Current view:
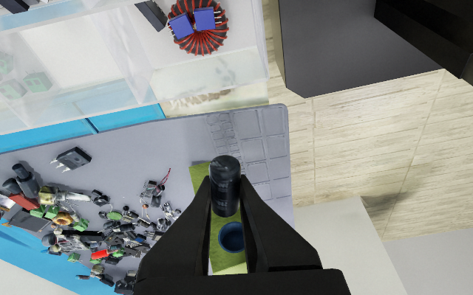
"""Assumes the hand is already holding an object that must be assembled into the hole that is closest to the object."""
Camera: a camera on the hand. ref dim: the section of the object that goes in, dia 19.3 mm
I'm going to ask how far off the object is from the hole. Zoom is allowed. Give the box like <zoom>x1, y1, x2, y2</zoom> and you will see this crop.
<zoom>140, 120, 300, 280</zoom>
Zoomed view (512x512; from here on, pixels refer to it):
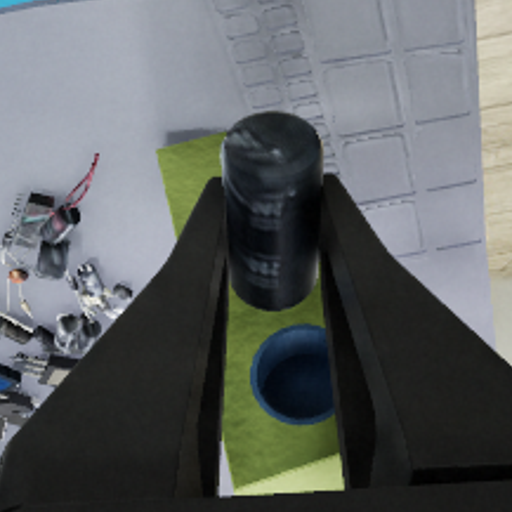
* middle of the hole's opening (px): [302, 372]
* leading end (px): [273, 278]
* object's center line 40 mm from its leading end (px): [271, 143]
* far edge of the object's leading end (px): [268, 244]
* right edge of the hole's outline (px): [348, 364]
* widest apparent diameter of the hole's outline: 94 px
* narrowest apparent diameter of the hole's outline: 89 px
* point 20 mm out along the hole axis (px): [296, 326]
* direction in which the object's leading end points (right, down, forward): [-0.02, 0.77, 0.63]
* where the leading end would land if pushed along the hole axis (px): [279, 315]
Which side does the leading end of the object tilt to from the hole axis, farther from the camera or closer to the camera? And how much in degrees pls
closer, 5°
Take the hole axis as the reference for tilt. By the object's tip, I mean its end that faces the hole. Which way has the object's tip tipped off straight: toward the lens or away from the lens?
Toward the lens, by 5°.
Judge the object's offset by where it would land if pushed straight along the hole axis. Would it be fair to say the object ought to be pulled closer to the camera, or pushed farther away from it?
pulled
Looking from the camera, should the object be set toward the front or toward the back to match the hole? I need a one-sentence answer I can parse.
It should be set toward the front.
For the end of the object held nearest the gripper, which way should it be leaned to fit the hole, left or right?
left
